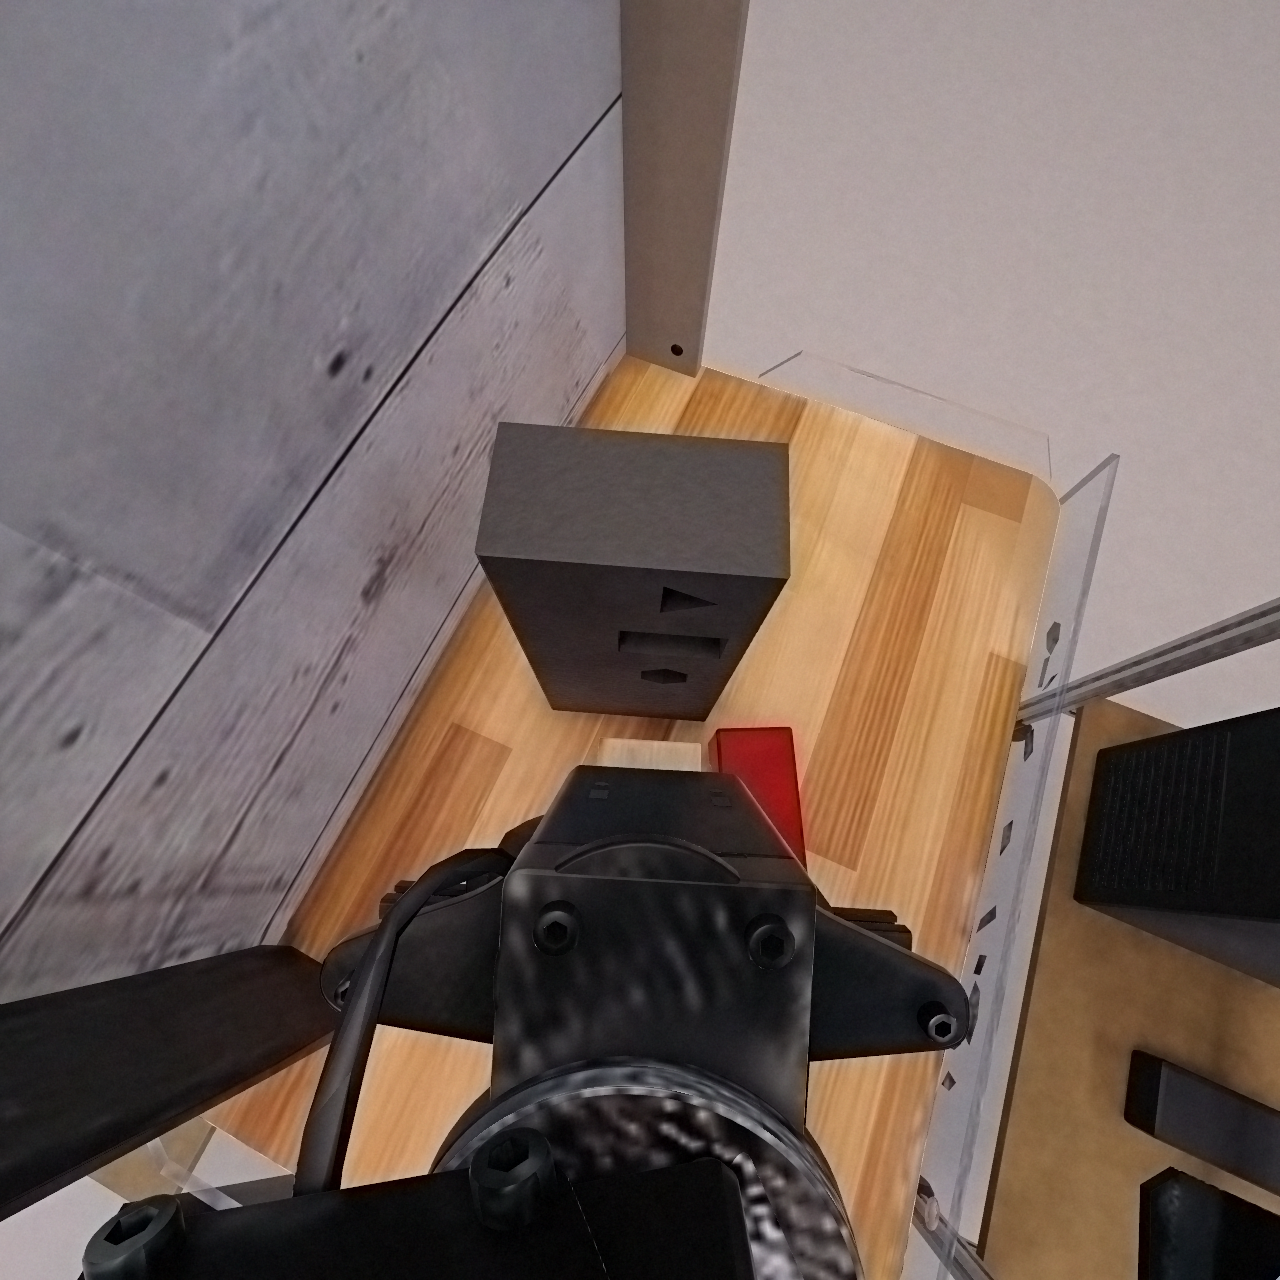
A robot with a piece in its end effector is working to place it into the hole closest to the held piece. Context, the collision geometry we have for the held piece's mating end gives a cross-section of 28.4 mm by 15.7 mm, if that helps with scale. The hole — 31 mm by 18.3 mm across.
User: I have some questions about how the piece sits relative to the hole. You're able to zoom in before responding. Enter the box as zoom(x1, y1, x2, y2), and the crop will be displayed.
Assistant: zoom(590, 580, 820, 810)
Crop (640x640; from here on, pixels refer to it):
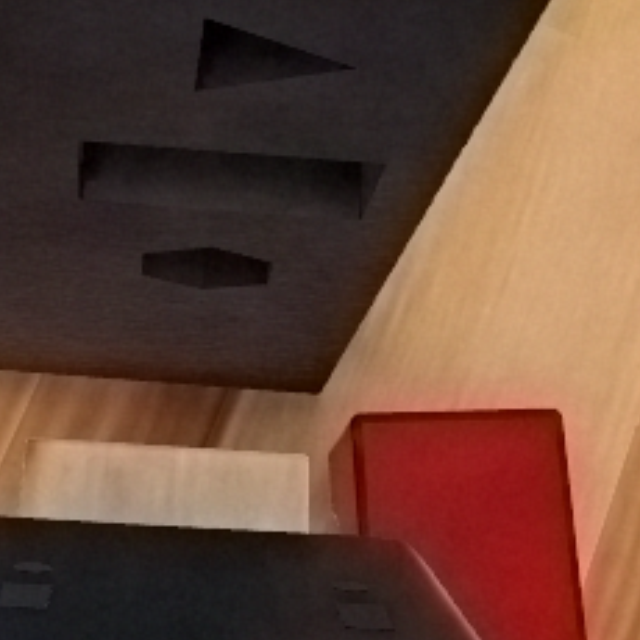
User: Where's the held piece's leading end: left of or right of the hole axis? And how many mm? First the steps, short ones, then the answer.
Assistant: Leading end at (164, 473), hole at (225, 182)
Gap along the axis ≈ 29.4 mm
Pushed straight in, it lands at (182, 205)
Its miss has a component of 41.7 px left
Scale that way ≈ 9.34 px/mm
Offset = 41.7 / 9.34 = 4.5 mm
Answer: left, 4.5 mm
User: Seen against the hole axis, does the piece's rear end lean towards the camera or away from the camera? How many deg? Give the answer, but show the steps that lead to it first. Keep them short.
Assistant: If it were straight, the piece would be seen about 80° from end-on
It's seen about 64° from end-on
Its rear end leans 80 - 64 = 16° towards the camera, so its leading end points away from the camera
Answer: towards, 16 deg
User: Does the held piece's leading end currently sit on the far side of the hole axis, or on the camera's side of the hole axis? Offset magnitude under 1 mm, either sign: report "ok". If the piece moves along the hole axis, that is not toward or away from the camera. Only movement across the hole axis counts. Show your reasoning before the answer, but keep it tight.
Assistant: Leading end at (164, 473), hole at (225, 182)
Gap along the axis ≈ 29.4 mm
Pushed straight in, it lands at (182, 205)
Its miss has a component of 25.8 px away from the camera
Scale that way ≈ 3.07 px/mm
Offset = 25.8 / 3.07 = 8.4 mm
Answer: far side
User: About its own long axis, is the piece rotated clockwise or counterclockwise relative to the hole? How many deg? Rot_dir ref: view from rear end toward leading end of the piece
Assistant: counterclockwise, 1 deg
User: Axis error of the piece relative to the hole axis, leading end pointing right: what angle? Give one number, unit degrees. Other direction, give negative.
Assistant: -1
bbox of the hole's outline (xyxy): [76, 140, 387, 220]
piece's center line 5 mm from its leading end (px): (161, 518)
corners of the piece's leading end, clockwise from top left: (26, 429), (308, 448), (292, 514), (30, 496)
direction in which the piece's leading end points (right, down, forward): [0.06, -0.80, 0.60]
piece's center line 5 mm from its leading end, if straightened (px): (160, 522)
